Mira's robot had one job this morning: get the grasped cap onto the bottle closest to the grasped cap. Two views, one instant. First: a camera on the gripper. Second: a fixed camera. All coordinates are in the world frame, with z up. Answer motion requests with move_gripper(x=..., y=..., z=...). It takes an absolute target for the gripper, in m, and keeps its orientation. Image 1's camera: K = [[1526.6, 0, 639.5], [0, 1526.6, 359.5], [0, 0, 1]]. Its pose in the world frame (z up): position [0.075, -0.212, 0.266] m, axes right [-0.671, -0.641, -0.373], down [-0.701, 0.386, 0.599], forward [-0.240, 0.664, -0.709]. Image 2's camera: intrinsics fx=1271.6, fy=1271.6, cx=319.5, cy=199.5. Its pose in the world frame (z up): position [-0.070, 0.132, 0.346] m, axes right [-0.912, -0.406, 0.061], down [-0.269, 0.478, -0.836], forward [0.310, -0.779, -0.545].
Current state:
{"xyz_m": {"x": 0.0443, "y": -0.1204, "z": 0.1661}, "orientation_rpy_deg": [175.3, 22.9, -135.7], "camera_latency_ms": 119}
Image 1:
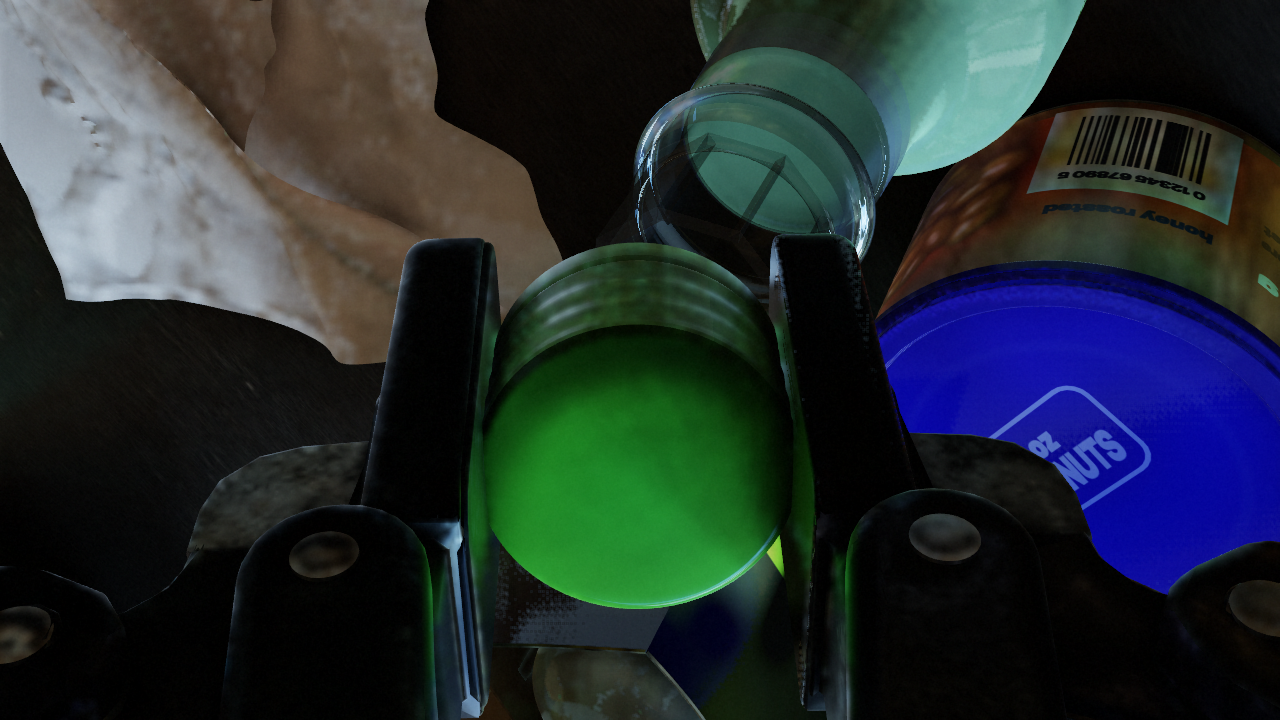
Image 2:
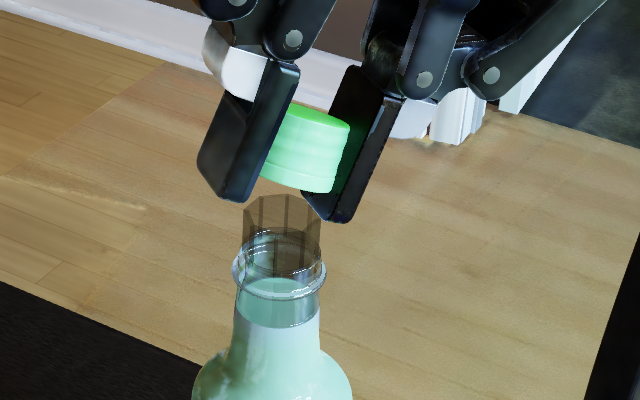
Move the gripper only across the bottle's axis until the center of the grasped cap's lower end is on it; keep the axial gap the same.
move_gripper(x=0.0441, y=-0.1207, z=0.1661)
